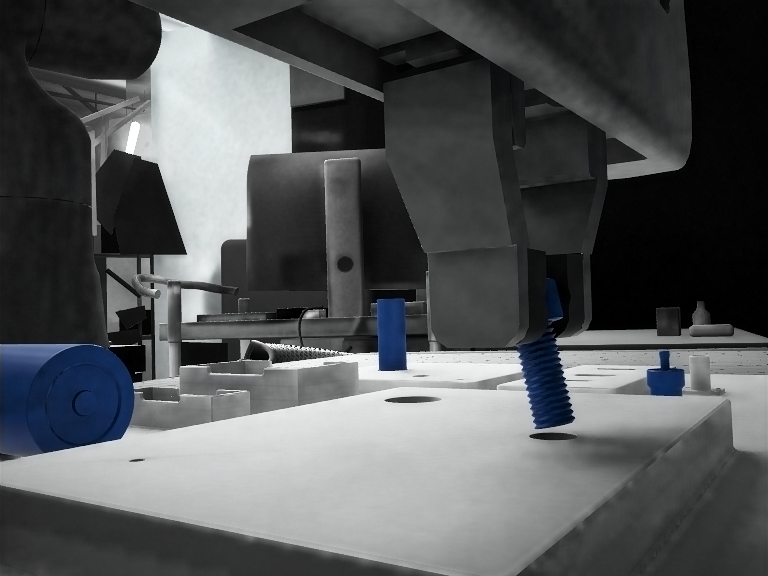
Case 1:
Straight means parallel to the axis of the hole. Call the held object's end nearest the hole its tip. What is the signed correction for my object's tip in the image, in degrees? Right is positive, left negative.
-11°
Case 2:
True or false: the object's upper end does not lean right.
true
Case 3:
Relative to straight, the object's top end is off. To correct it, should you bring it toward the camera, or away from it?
toward
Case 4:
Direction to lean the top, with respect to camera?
Toward the camera.
